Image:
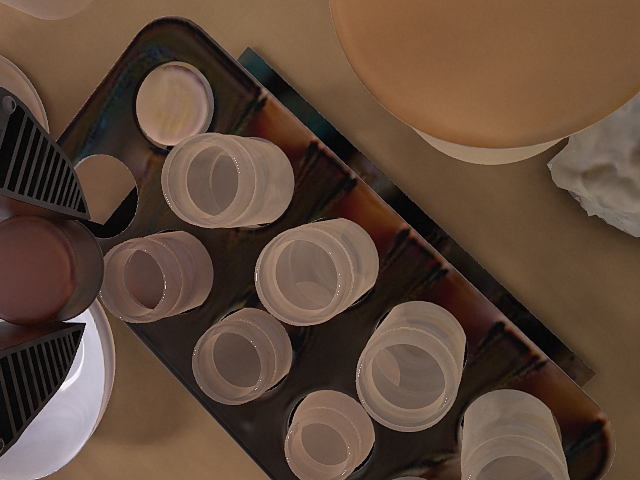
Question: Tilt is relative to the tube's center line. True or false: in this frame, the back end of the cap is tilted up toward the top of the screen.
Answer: True
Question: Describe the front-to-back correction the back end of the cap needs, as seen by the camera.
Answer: Leaning away from the camera
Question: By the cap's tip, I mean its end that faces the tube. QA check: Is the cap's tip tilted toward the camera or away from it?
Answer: The tip is tilted 8° away from the camera.
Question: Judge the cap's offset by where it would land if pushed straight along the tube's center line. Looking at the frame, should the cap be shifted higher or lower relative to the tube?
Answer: Lower
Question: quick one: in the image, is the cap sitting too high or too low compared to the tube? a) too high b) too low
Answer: a
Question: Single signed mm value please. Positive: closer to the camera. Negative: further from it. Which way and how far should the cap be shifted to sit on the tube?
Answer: 11.0
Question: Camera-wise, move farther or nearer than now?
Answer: Nearer
